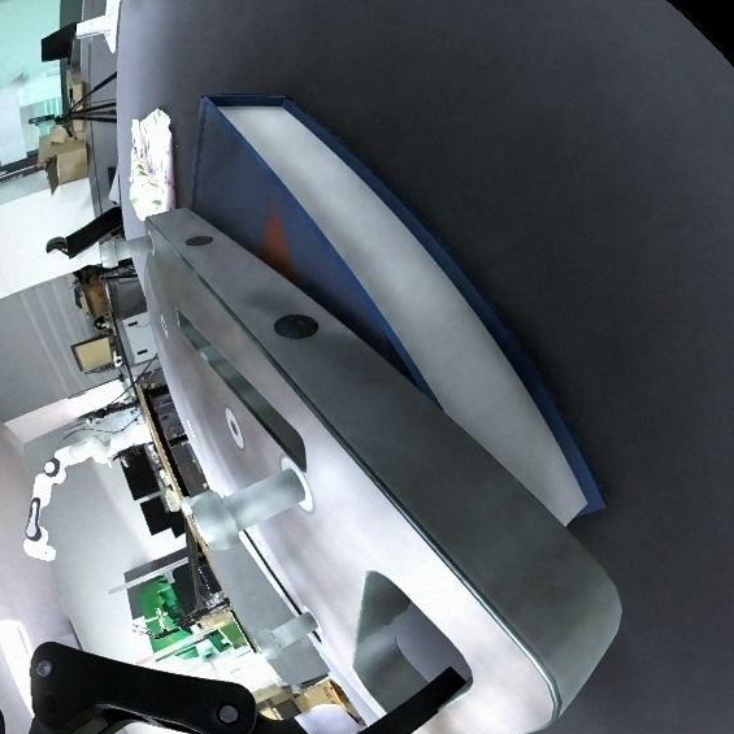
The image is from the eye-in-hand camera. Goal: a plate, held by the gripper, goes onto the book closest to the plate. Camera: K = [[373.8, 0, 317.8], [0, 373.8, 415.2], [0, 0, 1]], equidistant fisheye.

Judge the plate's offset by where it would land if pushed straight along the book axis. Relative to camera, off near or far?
Near
